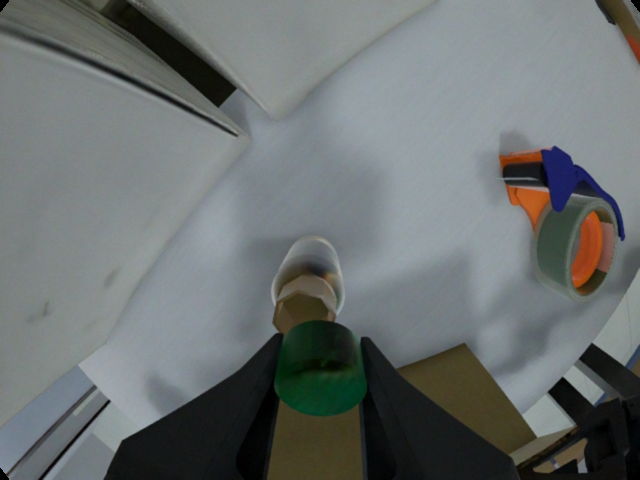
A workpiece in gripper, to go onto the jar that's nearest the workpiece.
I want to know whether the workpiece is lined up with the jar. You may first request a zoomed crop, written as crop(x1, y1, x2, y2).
crop(260, 230, 450, 420)
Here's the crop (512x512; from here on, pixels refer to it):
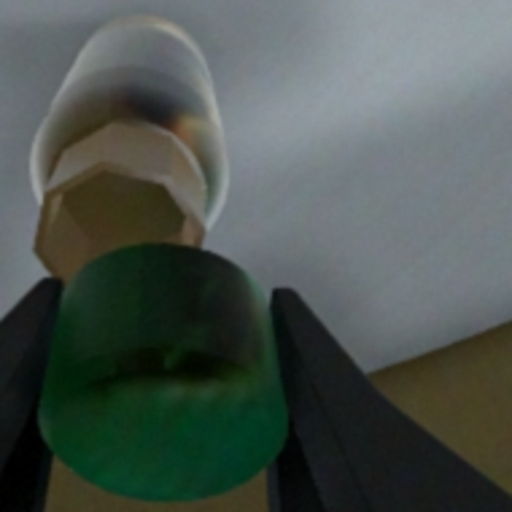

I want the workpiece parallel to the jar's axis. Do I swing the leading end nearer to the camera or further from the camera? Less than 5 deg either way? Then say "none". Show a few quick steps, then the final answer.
Leading end at [164, 325]
20 mm back along its center line: [160, 426]
If it were straight, that would be at [160, 411]
The difference has a component of 15.2 px further from the camera
At about 5.64 px/mm, that's 15.2 / 5.64 = 2.7 mm
Its back end leans asin(2.7 / 20) = 8° that way, so its leading end points nearer to the camera
Answer: further

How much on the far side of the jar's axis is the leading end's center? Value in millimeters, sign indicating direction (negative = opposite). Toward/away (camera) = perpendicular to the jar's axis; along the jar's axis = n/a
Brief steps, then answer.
Leading end at [164, 325], jar at [118, 243]
Gap along the axis ≈ 6.6 mm
Pushed straight on, it lands at [165, 302]
Its miss has a component of 54.1 px further from the camera
Scale that way ≈ 5.49 px/mm
Offset = 54.1 / 5.49 = 9.9 mm
Answer: 9.9
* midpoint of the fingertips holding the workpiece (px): [166, 313]
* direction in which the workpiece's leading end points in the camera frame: [0.03, -0.32, 0.95]
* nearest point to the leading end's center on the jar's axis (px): [114, 264]
